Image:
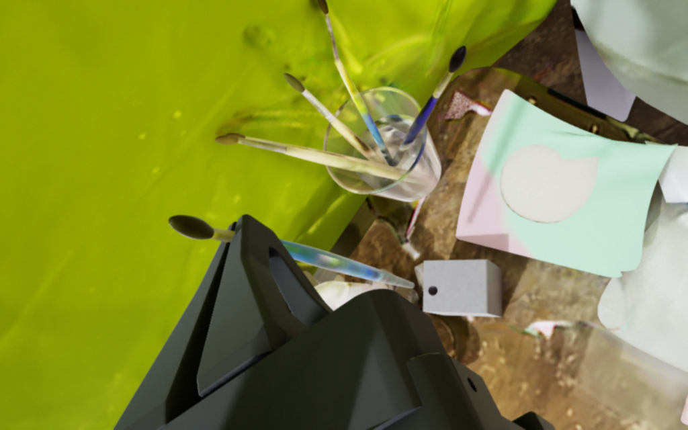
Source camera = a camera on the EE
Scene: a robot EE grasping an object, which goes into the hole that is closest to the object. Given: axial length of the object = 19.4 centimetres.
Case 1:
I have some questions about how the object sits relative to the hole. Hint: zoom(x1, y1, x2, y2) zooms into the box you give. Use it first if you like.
zoom(370, 240, 470, 340)
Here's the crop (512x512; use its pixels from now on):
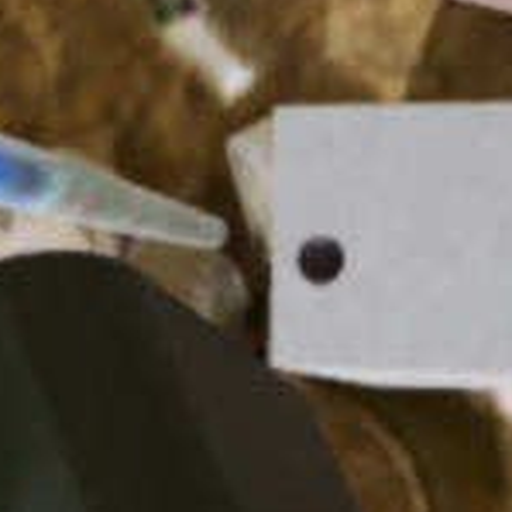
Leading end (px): (212, 233)
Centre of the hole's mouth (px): (320, 259)
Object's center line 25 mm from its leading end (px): (136, 212)
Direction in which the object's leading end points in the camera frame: [0.44, 0.21, 0.87]
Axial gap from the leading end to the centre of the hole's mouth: 3.0 cm
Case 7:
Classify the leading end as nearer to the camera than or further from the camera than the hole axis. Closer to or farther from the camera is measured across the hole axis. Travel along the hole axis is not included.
Further
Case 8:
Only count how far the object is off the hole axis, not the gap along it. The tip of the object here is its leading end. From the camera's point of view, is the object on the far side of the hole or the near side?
The far side
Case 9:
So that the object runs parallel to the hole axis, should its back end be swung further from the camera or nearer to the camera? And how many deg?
1° further
